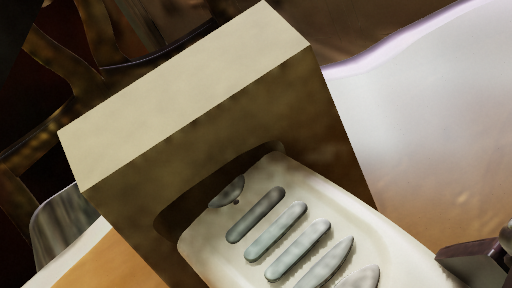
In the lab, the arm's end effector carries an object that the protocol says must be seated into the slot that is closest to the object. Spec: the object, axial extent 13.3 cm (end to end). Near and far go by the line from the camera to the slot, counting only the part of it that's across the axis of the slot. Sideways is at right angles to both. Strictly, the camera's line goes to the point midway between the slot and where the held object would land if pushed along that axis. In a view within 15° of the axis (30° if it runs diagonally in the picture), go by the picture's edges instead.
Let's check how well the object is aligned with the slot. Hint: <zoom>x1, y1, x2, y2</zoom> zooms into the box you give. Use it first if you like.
<zoom>70, 28, 330, 288</zoom>
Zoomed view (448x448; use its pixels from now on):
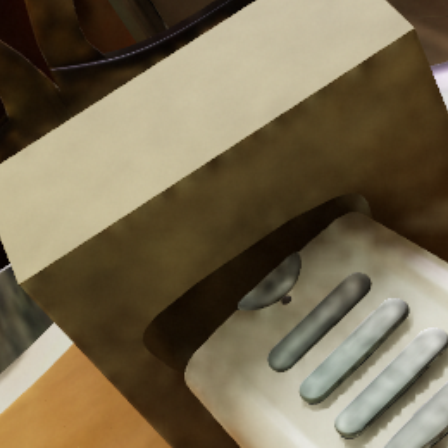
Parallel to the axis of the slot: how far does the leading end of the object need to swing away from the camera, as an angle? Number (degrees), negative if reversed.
-2
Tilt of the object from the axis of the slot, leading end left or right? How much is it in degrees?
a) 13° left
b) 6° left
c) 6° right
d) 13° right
a
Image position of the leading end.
(282,308)
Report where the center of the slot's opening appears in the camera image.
(267,288)
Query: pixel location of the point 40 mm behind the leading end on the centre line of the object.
(412,415)
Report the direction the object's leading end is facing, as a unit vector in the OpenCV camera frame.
[-0.60, -0.40, 0.69]
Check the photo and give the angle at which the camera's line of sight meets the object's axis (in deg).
48°
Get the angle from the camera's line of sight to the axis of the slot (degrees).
47°
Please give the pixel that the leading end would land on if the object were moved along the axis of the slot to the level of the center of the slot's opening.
(269,288)
